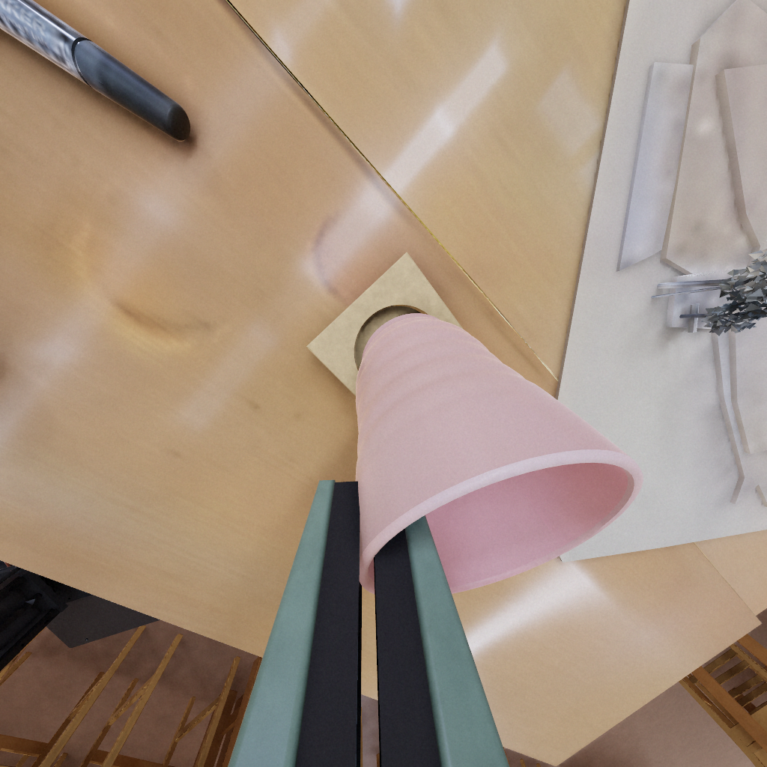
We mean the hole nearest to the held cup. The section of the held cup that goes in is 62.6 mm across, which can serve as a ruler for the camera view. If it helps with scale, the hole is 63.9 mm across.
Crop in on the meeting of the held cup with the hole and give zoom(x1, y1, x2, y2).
zoom(220, 150, 680, 610)
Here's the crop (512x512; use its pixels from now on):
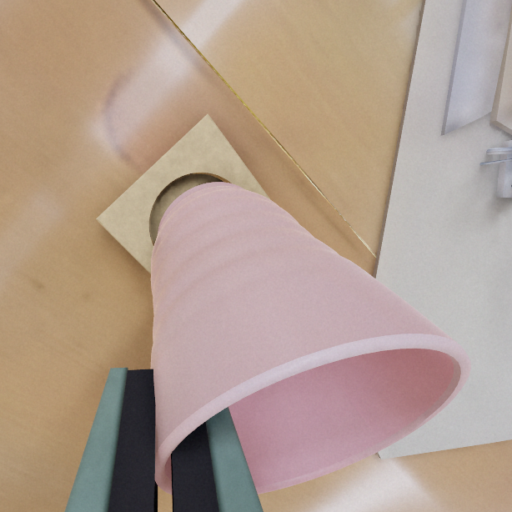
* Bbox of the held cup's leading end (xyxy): [158, 181, 259, 274]
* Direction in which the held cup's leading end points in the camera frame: [-0.18, -0.57, 0.80]

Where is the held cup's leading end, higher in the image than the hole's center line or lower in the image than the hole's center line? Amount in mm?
Lower, 2 mm

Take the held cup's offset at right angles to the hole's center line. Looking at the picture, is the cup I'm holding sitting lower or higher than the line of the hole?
lower

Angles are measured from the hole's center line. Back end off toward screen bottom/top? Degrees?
Toward screen bottom, 19°

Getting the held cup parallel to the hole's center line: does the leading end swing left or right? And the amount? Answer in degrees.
Right, 4 degrees
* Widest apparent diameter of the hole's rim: 103 px
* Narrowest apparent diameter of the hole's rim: 99 px
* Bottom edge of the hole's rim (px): [199, 274]
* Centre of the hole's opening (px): [200, 226]
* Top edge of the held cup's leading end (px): [217, 181]

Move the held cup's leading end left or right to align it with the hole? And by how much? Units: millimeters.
Left, 2 mm

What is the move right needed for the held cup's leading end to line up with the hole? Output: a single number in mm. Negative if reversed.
-2
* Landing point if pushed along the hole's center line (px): [203, 229]
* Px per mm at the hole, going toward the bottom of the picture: 1.6
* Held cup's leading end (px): [210, 233]
